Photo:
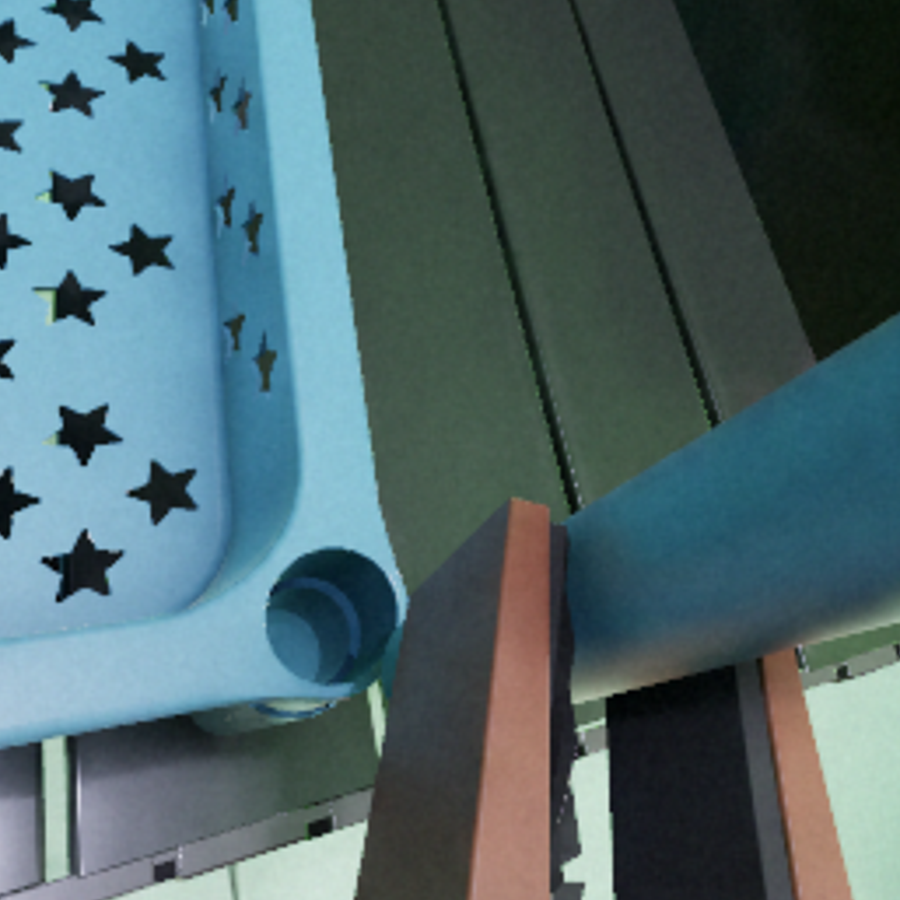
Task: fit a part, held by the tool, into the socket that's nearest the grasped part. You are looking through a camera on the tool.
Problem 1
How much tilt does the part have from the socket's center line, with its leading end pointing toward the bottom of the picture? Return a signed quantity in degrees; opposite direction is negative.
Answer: -1
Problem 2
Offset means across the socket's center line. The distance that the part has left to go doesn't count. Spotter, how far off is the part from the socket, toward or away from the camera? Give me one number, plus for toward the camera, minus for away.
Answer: -7.9 mm
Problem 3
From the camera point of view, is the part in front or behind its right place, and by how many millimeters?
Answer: Behind, 7.9 mm
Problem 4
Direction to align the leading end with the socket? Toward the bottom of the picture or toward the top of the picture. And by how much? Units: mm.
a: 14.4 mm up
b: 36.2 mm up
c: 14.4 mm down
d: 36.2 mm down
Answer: a
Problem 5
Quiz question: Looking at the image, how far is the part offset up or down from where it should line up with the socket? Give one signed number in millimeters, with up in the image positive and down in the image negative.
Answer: -14.4 mm
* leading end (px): [436, 671]
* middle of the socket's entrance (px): [334, 613]
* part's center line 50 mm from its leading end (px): [624, 590]
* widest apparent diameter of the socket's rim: 139 px
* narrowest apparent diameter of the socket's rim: 131 px
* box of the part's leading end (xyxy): [378, 608, 491, 737]
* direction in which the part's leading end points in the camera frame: [-0.53, 0.46, 0.71]
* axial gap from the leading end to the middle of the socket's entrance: 4.8 mm
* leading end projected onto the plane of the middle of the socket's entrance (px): [424, 676]
